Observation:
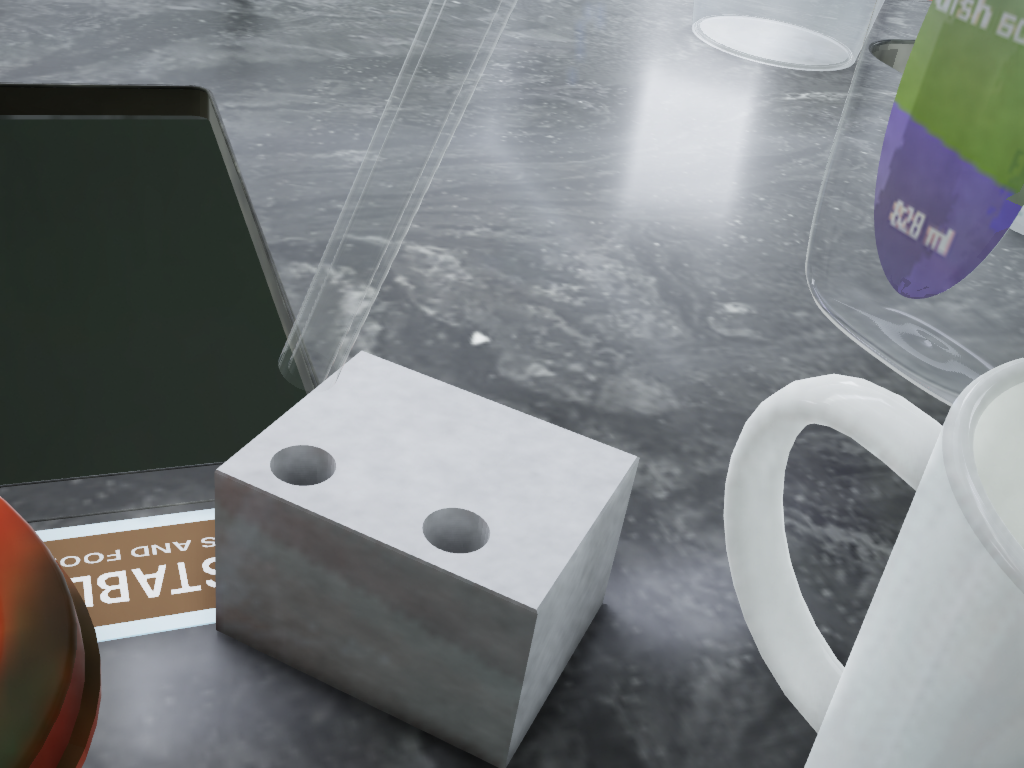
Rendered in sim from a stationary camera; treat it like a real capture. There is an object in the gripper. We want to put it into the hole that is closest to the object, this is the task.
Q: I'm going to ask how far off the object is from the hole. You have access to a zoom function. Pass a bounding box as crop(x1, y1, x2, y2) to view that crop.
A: crop(120, 180, 500, 560)
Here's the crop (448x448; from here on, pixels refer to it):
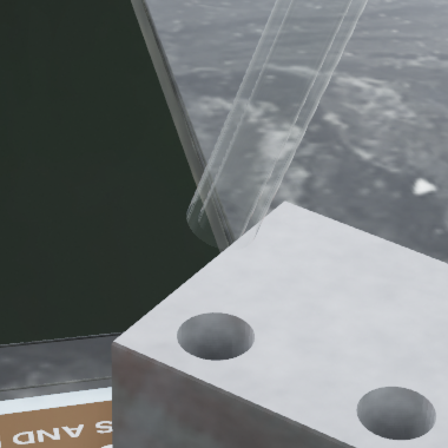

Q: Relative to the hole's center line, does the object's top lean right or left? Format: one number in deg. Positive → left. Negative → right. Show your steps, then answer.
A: Leading end at (221, 223)
30 mm back along its center line: (295, 59)
If it were straight, that would be at (230, 25)
The difference has a component of 65.3 px right
At about 8.09 px/mm, that's 65.3 / 8.09 = 8.1 mm
Its top leans asin(8.1 / 30) = 16° that way, so its leading end points left
=> -16

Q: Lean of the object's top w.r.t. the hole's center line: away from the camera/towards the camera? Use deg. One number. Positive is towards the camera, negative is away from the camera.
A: 10
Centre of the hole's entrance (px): (216, 335)
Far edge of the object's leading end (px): (224, 199)
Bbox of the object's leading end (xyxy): [186, 197, 255, 250]
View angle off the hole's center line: 52 degrees
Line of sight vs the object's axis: 48 degrees
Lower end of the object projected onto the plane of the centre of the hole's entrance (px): (216, 335)
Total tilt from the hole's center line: 19 degrees
